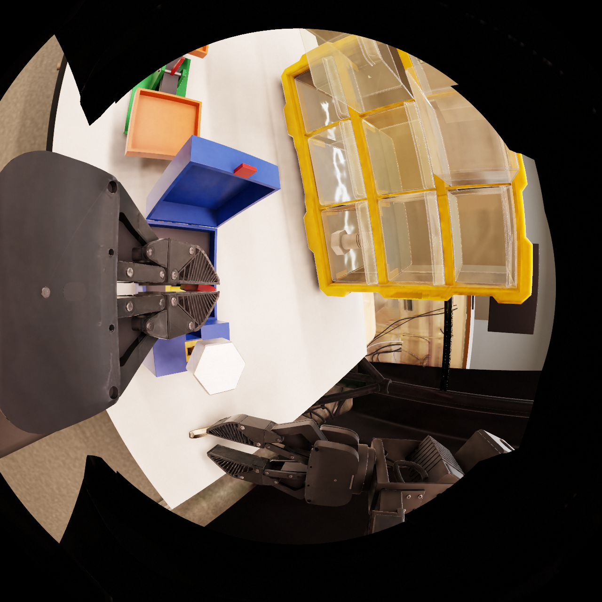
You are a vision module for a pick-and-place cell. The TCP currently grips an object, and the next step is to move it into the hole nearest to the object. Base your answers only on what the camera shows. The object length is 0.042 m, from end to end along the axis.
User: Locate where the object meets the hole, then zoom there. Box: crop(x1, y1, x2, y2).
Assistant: crop(130, 260, 230, 360)
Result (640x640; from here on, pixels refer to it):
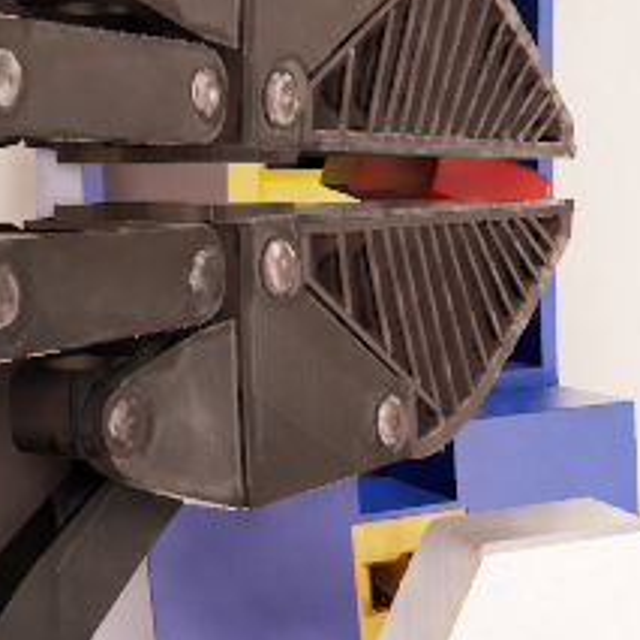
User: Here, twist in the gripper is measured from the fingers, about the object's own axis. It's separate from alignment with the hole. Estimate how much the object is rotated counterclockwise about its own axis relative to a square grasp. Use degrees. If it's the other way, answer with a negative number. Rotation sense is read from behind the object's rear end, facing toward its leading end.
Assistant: -19.4
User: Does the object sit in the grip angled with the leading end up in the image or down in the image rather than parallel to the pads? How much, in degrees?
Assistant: Up, 0.1°
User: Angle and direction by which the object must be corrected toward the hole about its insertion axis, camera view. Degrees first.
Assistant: 20.2° counterclockwise
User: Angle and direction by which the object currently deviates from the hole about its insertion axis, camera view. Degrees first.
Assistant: 20.2° clockwise
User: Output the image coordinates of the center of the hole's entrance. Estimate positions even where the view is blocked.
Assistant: [307, 149]
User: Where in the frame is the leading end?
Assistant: [357, 182]
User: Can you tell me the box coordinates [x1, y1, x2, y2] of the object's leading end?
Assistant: [317, 154, 396, 211]
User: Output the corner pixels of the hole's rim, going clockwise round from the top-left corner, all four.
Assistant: [262, 123], [350, 123], [351, 175], [262, 177]
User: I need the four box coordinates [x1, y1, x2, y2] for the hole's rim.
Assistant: [262, 123, 351, 177]
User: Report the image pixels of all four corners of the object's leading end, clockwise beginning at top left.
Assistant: [327, 154], [396, 181], [387, 211], [317, 184]
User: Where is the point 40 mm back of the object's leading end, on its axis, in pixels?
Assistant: [484, 185]
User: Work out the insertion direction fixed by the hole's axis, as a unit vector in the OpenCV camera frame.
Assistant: [-0.76, -0.04, 0.65]
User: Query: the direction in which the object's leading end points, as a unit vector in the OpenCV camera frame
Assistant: [-0.75, -0.05, 0.66]
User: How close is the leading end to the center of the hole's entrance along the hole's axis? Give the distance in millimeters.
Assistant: 19 mm
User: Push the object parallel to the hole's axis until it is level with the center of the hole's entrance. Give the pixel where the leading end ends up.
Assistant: [307, 182]
